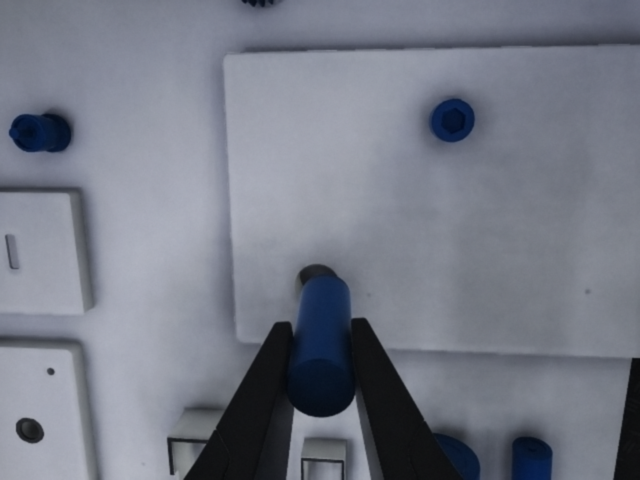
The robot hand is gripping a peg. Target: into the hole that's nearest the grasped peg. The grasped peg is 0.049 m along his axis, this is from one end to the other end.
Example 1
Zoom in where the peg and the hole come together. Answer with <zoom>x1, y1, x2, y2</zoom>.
<zoom>200, 190, 450, 440</zoom>
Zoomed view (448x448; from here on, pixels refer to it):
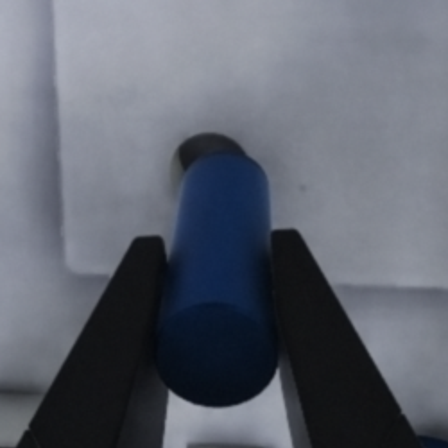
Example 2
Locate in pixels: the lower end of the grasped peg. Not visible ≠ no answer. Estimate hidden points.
(225,189)
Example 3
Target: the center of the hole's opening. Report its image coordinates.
(210,172)
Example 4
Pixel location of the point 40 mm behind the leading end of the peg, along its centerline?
(218,318)
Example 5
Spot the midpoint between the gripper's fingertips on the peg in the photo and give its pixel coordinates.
(209,253)
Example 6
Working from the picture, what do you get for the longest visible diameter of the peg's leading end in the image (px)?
88 px
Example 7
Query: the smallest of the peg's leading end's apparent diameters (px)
80 px
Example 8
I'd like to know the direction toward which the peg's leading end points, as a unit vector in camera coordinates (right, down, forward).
[0.04, -0.33, 0.94]
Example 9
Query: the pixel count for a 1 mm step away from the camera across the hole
4.6
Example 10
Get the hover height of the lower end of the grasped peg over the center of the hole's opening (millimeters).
21 mm
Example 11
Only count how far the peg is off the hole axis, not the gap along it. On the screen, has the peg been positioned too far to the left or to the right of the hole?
It has been positioned too far to the right.
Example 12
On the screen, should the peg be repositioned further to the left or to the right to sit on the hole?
It should be repositioned further to the left.
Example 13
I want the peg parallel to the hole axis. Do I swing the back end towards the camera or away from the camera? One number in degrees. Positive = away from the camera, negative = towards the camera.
-5
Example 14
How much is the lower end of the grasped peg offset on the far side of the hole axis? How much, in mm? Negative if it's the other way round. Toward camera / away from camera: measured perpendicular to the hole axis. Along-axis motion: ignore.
-5
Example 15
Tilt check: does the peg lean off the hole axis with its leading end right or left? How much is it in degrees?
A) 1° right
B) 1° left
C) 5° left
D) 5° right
C
